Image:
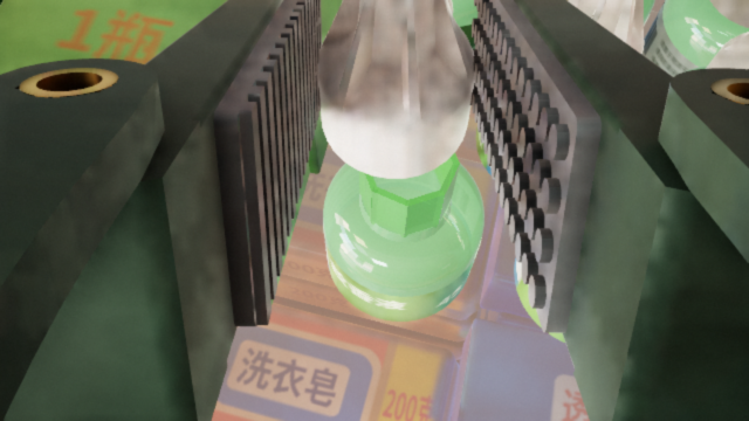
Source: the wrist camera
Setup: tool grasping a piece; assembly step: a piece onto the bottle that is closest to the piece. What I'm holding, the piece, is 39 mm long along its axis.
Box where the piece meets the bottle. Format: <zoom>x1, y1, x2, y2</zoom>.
<zoom>200, 0, 590, 390</zoom>
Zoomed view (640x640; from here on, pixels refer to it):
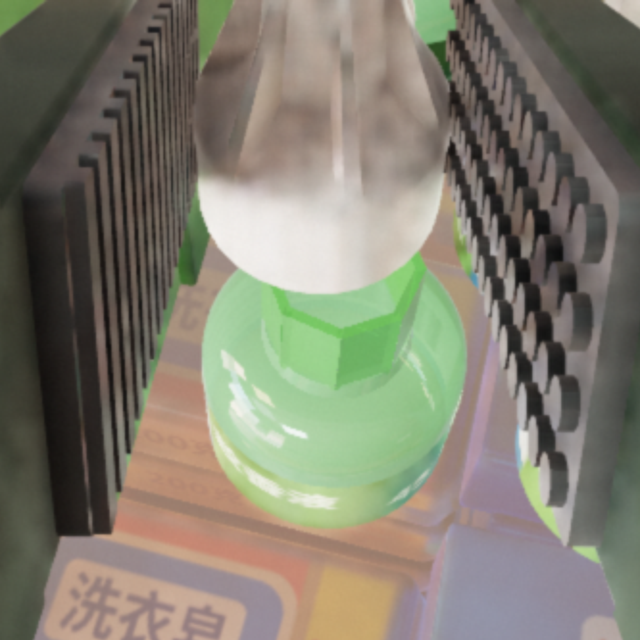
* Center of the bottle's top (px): (344, 264)
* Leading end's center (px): (319, 187)
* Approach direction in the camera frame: [-0.01, 0.43, 0.90]
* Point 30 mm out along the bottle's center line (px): (359, 126)
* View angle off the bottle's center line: 29.8°
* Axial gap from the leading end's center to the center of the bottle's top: 22 mm
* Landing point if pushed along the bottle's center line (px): (313, 282)
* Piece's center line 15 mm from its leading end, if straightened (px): (324, 104)
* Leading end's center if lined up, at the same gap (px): (355, 168)
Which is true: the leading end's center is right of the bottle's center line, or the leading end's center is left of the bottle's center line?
Left
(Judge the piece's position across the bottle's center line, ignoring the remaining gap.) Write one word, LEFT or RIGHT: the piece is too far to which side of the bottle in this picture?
LEFT
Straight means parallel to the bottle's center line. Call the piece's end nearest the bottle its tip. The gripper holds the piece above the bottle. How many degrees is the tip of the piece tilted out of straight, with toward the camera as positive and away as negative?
-1.6°
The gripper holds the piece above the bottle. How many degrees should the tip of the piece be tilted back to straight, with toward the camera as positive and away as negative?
+1.6°
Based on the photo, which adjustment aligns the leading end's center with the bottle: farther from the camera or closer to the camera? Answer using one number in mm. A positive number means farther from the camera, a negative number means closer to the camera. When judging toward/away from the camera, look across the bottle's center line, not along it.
3
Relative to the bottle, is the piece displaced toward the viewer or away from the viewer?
Toward the viewer
